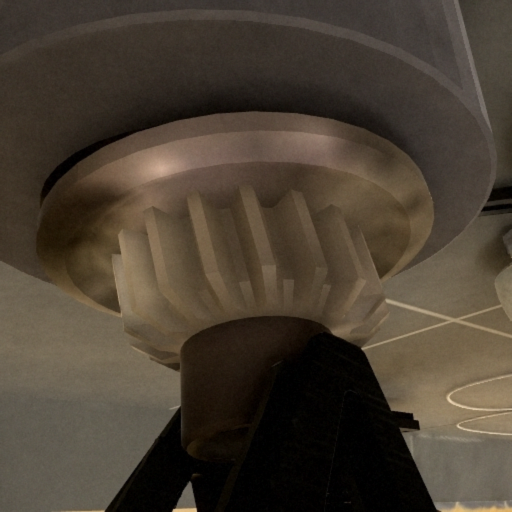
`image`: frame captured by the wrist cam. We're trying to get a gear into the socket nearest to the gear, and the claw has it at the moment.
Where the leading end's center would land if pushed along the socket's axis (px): (237, 194)
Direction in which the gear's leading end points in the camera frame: [-0.11, -0.87, 0.48]
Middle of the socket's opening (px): (219, 225)
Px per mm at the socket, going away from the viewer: 1.9
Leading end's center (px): (237, 232)
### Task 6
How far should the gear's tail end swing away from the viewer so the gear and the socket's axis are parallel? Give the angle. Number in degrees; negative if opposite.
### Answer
4
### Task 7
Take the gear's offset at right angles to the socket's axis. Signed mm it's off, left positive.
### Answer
-4.3 mm
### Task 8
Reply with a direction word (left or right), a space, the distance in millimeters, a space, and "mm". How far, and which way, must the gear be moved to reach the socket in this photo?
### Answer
left 4.3 mm
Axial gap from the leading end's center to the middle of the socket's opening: 9.9 mm
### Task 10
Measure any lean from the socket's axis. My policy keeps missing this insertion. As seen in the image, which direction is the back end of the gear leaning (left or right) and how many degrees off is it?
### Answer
Right, 4 degrees
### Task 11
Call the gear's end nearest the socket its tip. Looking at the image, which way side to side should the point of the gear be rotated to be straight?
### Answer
Right
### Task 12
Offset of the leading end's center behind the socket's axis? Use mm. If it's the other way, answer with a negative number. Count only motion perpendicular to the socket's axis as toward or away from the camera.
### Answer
-14.9
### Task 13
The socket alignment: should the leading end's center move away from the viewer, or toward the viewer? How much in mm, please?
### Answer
Away, 14.9 mm
